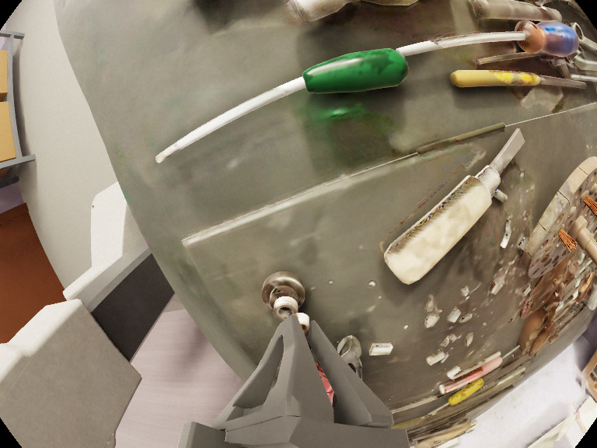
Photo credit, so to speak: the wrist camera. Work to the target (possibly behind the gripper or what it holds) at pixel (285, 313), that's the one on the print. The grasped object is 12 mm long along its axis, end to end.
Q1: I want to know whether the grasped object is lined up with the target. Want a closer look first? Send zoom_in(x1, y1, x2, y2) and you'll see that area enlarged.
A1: zoom_in(240, 270, 350, 380)
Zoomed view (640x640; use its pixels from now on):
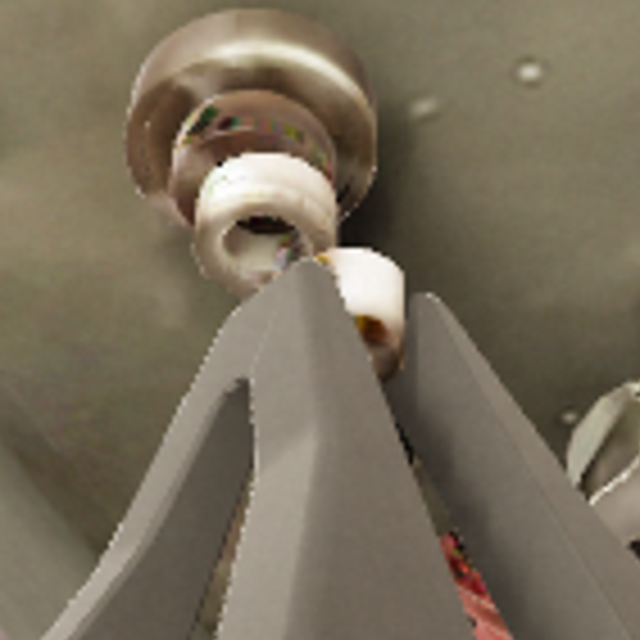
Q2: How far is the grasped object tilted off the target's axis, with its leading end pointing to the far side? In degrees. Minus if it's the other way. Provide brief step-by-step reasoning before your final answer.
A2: Leading end at (351, 276)
10 mm back along its center line: (346, 350)
If it were straight, that would be at (351, 339)
The difference has a component of 11.8 px to the far side
At about 6.71 px/mm, that's 11.8 / 6.71 = 1.8 mm
Its back end leans asin(1.8 / 10) = 10° that way, so its leading end points to the near side
So: -10
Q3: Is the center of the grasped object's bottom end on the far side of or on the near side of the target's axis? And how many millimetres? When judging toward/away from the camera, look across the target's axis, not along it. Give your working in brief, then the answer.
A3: Leading end at (351, 276), target at (263, 254)
Gap along the axis ≈ 3.7 mm
Pushed straight on, it lands at (351, 253)
Its miss has a component of 4.4 px to the near side
Scale that way ≈ 6.69 px/mm
Offset = 4.4 / 6.69 = 0.7 mm
So: Near side, 0.7 mm
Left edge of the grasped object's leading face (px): (298, 272)
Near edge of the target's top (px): (264, 199)
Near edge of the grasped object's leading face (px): (353, 243)
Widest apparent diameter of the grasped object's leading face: 106 px
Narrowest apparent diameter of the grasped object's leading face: 63 px
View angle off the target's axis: 41°
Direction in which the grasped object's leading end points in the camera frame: [0.06, -0.50, 0.86]
